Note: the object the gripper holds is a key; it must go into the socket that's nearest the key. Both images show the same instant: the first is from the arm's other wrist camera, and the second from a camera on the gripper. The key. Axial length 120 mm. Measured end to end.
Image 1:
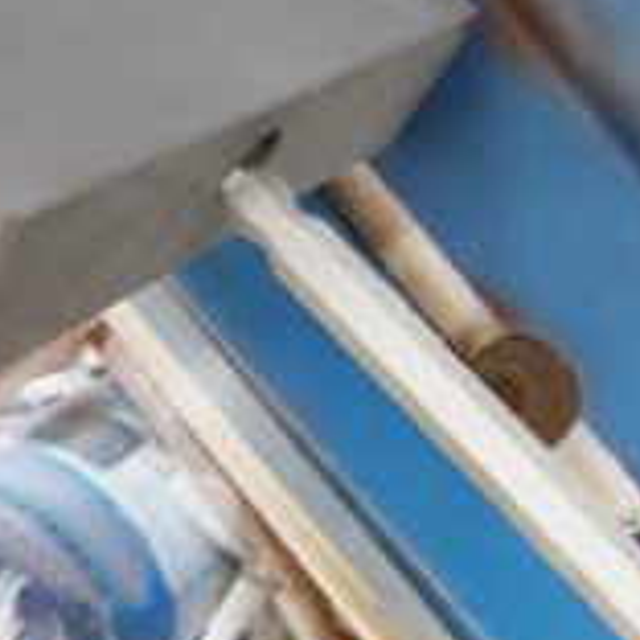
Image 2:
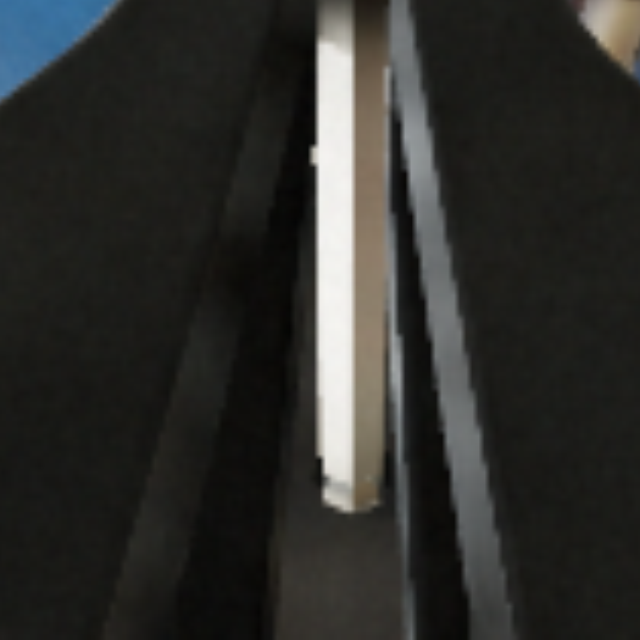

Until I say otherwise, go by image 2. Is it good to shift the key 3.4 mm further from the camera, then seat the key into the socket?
Not yet. Swing the key's rear end 9° further from the camera, pivoting on its leading end. Then make that move, and guide it straight in.
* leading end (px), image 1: (234, 180)
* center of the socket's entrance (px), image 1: (252, 162)
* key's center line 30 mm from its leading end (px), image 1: (502, 456)
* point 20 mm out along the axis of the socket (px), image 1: (440, 326)
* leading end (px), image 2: (352, 495)
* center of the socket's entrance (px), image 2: (352, 468)
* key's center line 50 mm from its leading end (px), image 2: (352, 184)
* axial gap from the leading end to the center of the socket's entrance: 0.5 mm
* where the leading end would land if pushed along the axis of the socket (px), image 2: (352, 498)
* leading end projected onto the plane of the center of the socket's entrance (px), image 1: (229, 175)
